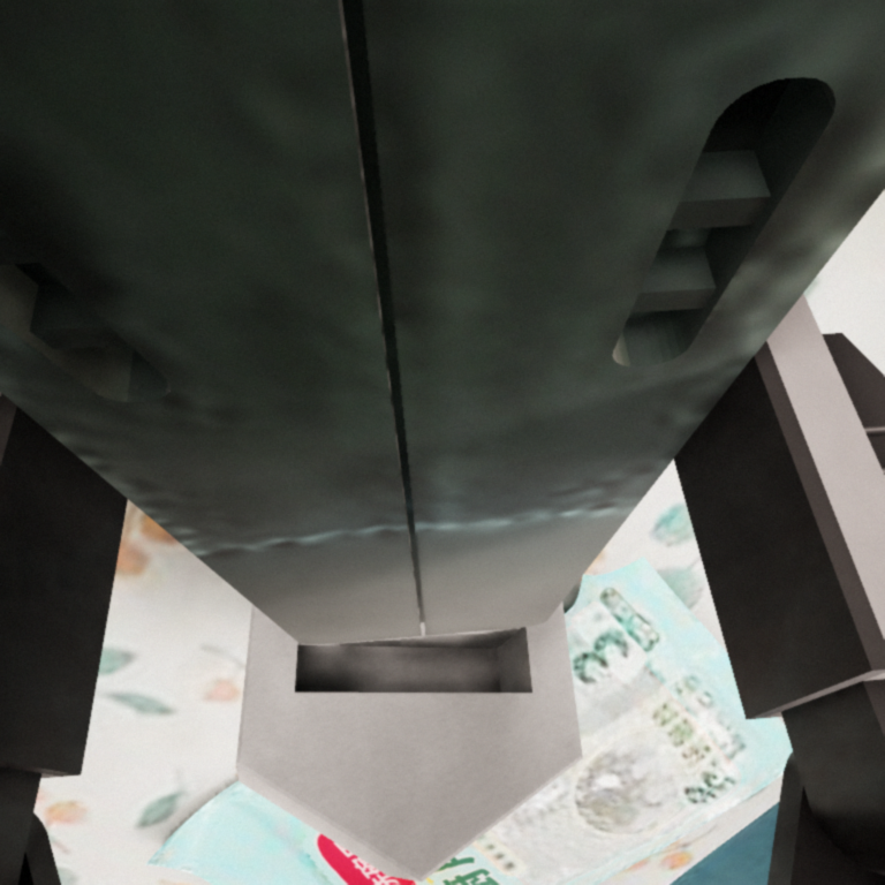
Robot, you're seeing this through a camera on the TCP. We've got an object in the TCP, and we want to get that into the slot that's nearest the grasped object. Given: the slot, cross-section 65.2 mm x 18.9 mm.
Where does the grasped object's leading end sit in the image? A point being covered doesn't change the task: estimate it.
(421, 605)

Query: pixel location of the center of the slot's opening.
(417, 656)

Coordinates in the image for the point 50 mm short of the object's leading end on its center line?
(415, 552)

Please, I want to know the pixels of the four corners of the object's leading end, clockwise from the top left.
(313, 584), (524, 567), (532, 626), (313, 645)

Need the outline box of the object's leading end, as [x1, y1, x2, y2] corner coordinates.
[313, 567, 532, 645]

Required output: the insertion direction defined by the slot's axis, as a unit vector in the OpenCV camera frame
[-0.23, 0.50, 0.84]

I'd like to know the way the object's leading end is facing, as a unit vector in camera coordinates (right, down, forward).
[-0.01, 0.42, 0.91]

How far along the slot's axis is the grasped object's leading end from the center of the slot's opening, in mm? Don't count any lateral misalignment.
17 mm

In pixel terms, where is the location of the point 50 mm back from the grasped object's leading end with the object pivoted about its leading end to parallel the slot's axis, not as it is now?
(473, 530)

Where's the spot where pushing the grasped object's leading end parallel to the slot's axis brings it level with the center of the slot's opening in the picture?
(408, 623)

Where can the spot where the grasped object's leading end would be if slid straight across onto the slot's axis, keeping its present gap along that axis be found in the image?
(431, 640)

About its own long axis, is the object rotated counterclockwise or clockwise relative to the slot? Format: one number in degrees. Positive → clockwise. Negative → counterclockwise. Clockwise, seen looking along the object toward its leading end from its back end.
-3

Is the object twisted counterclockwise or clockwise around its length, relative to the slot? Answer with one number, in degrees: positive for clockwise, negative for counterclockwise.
-3

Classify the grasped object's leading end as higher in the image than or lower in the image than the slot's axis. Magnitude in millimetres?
higher, 9 mm

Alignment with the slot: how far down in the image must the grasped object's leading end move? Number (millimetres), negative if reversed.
+9

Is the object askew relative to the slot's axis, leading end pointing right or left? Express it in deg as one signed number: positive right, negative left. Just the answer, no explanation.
+13

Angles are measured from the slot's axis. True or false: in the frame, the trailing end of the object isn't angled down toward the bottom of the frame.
False

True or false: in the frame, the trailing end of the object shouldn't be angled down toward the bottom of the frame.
True
